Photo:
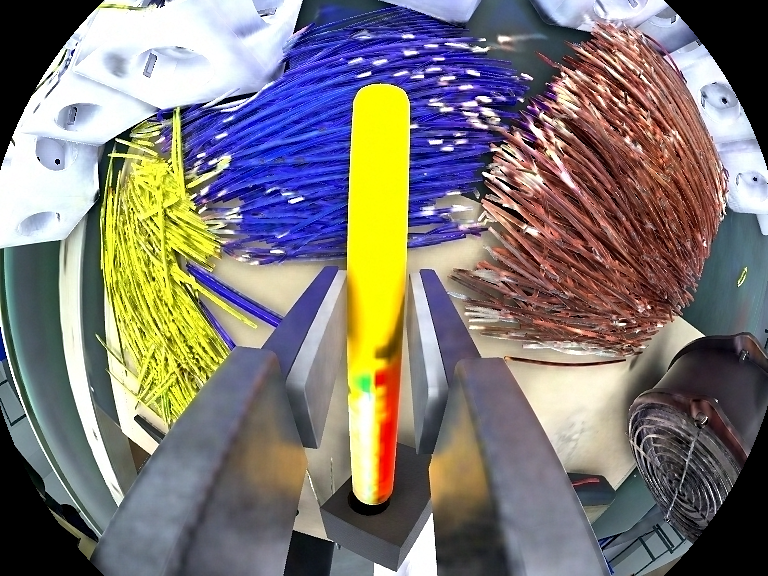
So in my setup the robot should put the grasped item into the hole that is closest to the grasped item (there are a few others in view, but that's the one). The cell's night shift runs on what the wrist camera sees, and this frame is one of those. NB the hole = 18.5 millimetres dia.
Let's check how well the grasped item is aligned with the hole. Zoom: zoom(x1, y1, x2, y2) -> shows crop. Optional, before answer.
zoom(270, 380, 430, 540)
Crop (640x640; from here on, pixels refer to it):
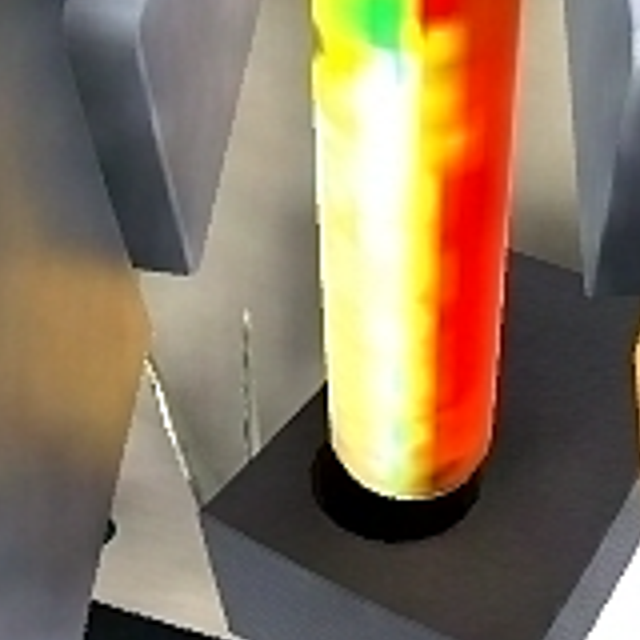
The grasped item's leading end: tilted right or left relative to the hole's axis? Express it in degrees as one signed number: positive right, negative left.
-0.6
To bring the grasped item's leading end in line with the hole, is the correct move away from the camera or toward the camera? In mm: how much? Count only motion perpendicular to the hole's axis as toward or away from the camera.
toward, 2.1 mm
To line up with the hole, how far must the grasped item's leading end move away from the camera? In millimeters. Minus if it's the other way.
-2.1
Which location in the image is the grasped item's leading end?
(410, 447)
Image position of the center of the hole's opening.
(395, 476)
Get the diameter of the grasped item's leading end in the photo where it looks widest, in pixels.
150 px
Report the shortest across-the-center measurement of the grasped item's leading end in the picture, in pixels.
108 px
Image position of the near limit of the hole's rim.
(396, 543)
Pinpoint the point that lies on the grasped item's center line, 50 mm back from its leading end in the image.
(414, 89)
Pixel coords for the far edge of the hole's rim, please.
(395, 414)
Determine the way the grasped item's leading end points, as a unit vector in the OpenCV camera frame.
[-0.03, 0.98, 0.18]
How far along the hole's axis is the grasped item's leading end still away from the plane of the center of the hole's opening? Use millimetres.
2.9 mm
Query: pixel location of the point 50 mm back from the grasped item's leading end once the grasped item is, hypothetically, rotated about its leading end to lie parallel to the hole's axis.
(408, 96)
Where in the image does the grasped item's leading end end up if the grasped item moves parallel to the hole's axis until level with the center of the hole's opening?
(410, 461)
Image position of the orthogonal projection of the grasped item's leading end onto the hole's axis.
(395, 461)
